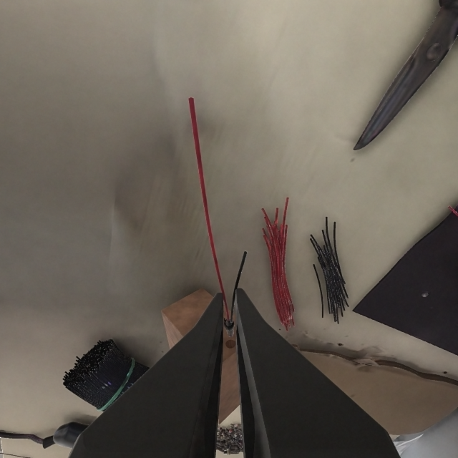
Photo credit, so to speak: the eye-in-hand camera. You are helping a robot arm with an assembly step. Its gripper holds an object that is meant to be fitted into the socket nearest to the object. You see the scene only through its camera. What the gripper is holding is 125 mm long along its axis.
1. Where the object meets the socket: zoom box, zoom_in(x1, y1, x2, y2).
zoom_in(170, 280, 290, 400)
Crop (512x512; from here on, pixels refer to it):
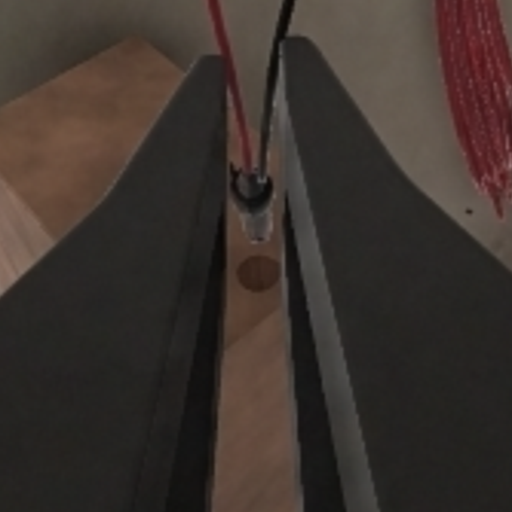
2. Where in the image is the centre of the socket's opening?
(260,272)
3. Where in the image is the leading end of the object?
(258,232)
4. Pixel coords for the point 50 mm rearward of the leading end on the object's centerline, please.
(232,31)
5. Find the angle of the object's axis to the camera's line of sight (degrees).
22°
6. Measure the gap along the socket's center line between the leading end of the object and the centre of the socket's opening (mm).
18.7 mm
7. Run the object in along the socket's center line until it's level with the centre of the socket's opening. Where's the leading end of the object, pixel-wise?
(265,326)
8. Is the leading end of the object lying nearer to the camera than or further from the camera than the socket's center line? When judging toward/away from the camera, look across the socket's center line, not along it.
Nearer
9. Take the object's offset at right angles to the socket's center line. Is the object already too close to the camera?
Yes
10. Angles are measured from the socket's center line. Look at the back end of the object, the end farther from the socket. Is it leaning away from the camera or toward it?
Toward it
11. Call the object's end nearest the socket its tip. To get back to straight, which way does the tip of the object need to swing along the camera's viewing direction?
Toward the camera
